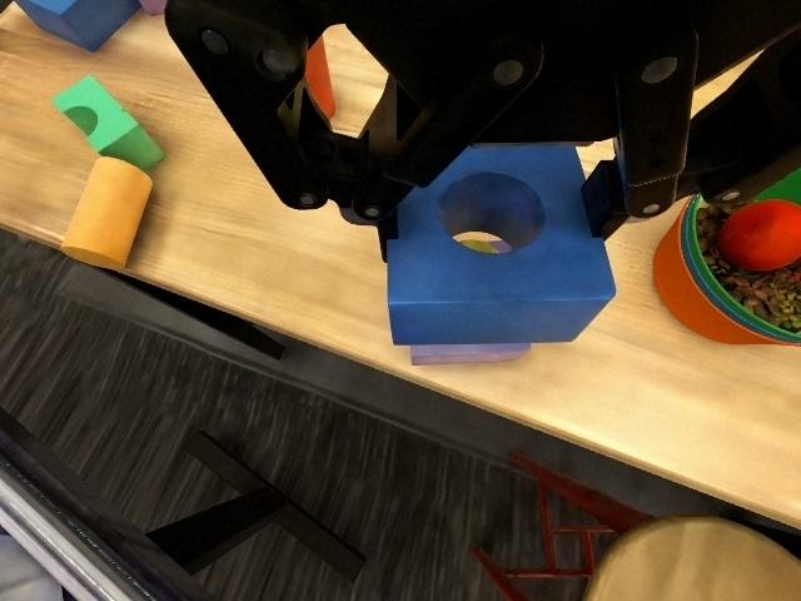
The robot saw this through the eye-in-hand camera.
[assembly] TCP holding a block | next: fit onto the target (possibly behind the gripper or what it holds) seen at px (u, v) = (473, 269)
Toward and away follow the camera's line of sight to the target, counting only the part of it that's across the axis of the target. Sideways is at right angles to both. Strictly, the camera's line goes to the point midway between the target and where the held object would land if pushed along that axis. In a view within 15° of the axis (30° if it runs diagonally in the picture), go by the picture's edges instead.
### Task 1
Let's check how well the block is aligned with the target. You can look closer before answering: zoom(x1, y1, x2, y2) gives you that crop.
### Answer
zoom(380, 140, 630, 390)
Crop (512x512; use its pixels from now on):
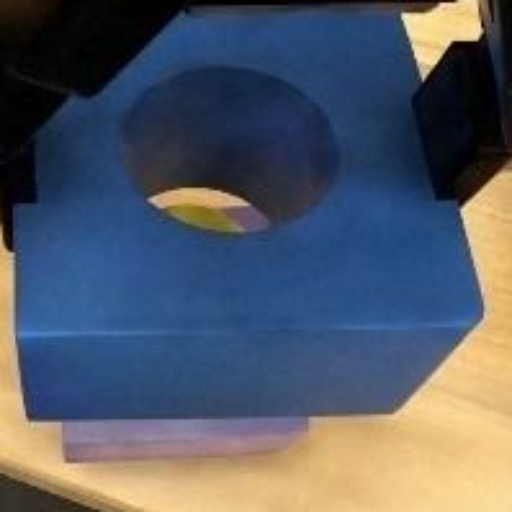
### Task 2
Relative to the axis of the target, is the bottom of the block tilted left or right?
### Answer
Right
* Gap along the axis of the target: 39 mm
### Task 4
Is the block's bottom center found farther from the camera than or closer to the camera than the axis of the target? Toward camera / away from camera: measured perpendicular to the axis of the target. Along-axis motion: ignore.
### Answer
Closer
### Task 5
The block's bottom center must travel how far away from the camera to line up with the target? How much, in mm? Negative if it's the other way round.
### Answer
16
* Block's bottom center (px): [197, 257]
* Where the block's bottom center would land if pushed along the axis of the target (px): [173, 316]
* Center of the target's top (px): [191, 266]
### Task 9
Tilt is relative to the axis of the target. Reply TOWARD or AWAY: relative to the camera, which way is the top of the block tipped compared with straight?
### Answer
AWAY
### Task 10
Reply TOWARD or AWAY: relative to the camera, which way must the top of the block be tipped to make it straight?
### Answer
TOWARD
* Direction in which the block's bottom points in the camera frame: [0.03, 0.46, 0.89]
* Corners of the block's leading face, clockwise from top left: [25, 129], [339, 121], [408, 416], [25, 423]
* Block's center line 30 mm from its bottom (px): [219, 171]
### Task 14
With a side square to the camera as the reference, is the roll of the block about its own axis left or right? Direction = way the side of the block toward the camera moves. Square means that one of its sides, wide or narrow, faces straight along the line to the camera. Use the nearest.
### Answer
Right
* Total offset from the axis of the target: 16 mm
